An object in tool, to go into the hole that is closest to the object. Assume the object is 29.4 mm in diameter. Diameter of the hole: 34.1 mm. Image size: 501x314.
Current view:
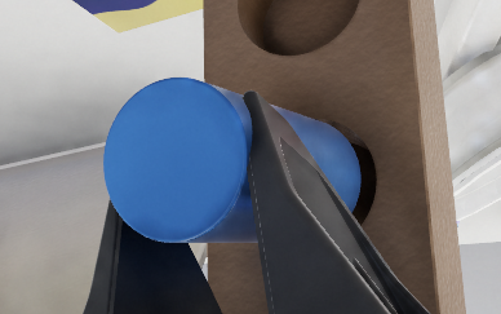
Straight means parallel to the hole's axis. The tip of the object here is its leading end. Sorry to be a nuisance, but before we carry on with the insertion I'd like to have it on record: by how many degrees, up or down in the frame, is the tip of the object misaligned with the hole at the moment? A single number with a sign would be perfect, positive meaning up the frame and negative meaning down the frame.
+12°
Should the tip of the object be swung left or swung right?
It should be swung left.
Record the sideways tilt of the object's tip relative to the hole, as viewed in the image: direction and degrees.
Right, 4°
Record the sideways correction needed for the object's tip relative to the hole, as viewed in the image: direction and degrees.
Left, 4°
